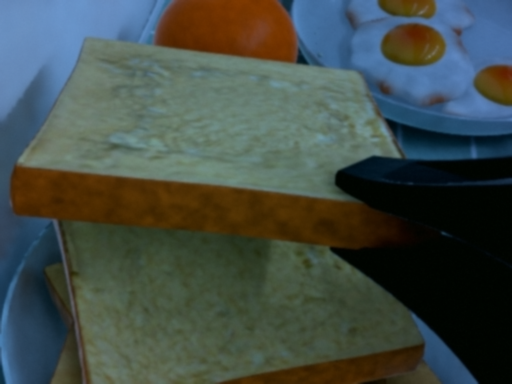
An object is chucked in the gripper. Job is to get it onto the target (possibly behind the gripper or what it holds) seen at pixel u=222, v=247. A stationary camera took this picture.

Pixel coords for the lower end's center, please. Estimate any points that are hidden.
(225, 149)
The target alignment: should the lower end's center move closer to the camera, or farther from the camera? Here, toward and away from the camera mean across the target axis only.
closer
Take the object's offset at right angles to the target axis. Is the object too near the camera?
No
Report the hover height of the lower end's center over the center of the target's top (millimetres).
34.9 mm
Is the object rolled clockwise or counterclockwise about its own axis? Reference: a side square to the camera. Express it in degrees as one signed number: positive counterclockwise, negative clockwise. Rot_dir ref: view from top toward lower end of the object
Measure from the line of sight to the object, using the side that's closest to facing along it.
4.4
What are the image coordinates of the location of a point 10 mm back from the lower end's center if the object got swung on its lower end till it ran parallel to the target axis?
(226, 126)
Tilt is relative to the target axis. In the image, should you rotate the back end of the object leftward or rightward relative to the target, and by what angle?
Leftward, 3.7°
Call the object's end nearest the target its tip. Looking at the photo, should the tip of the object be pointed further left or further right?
It should be pointed further right.
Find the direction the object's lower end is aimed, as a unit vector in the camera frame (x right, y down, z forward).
[-0.15, 0.87, 0.47]
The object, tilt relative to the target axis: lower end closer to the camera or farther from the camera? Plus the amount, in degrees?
closer, 13.5°
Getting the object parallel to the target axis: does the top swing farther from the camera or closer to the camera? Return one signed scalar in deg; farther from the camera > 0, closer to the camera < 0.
-13.5
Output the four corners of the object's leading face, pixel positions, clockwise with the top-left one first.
(76, 70), (363, 106), (430, 260), (13, 216)
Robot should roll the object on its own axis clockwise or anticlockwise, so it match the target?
anticlockwise
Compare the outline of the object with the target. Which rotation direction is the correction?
Counterclockwise
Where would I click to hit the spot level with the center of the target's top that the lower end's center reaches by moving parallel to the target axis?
(219, 224)
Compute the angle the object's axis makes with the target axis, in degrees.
14.0°
